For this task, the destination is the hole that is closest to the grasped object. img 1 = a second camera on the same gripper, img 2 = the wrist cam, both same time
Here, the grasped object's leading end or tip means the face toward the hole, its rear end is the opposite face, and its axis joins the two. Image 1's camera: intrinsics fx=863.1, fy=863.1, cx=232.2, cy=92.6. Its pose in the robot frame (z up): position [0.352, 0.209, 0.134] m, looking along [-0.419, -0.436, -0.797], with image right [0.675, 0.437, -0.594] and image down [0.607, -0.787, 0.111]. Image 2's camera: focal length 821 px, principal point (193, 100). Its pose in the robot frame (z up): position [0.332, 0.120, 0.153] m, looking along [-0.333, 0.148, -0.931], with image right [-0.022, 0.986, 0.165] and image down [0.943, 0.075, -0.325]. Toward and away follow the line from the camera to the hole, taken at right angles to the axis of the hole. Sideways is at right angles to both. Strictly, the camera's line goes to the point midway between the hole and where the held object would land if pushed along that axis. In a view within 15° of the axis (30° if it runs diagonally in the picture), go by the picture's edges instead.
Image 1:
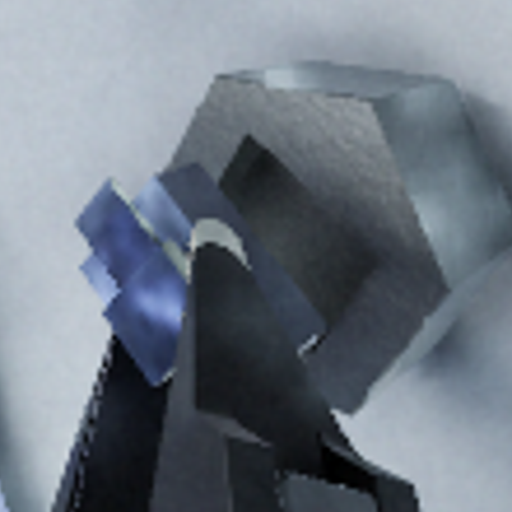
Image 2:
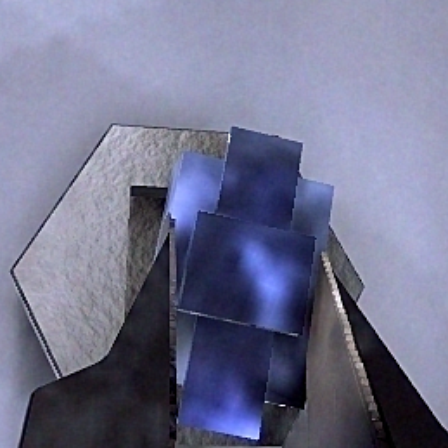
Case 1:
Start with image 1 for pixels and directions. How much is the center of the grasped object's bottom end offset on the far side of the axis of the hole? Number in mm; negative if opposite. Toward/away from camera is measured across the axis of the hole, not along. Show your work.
Leading end at (219, 285), hole at (279, 241)
Gap along the axis ≈ 18.3 mm
Pushed straight in, it lands at (296, 249)
Its miss has a component of 12.0 px towards the camera
Scale that way ≈ 5.49 px/mm
Offset = 12.0 / 5.49 = 2.2 mm
Answer: -2.2
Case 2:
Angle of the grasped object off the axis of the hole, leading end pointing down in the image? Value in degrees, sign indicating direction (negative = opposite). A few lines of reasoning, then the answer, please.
Leading end at (219, 285)
10 mm back along its center line: (170, 310)
If it were straight, that would be at (168, 309)
The difference has a component of 1.4 px down in the image
At about 8.6 px/mm, that's 1.4 / 8.6 = 0.2 mm
Its rear end leans asin(0.2 / 10) = 1° that way, so its leading end points up in the image
Answer: -1
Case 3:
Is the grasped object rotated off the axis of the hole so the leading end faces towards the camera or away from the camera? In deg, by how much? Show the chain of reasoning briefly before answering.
If it were straight, the grasped object would be seen about 42° from end-on
It's seen about 41° from end-on
Its rear end leans 42 - 41 = 1° towards the camera, so its leading end points away from the camera
Answer: Away, 1°
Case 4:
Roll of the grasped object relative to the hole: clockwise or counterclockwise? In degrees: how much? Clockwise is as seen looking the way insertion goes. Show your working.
Across its leading end, its midline runs from (160, 207) to (282, 369)
Matched to the hole, that would run from (152, 218) to (292, 359)
So it's rolled about 9° clockwise
Answer: Clockwise, 9°
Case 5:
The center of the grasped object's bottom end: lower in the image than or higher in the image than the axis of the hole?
Lower
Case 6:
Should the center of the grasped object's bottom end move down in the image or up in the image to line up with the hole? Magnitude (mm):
Up, 1.9 mm
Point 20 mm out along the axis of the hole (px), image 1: (193, 280)
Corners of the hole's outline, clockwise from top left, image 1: (247, 132), (383, 256), (312, 353), (191, 228)
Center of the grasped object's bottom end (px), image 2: (225, 282)
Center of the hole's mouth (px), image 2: (193, 278)
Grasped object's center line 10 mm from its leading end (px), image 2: (244, 274)
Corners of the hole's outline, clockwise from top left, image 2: (130, 185), (258, 192), (259, 376), (121, 373)
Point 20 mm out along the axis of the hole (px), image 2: (219, 258)
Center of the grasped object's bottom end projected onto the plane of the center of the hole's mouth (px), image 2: (200, 297)
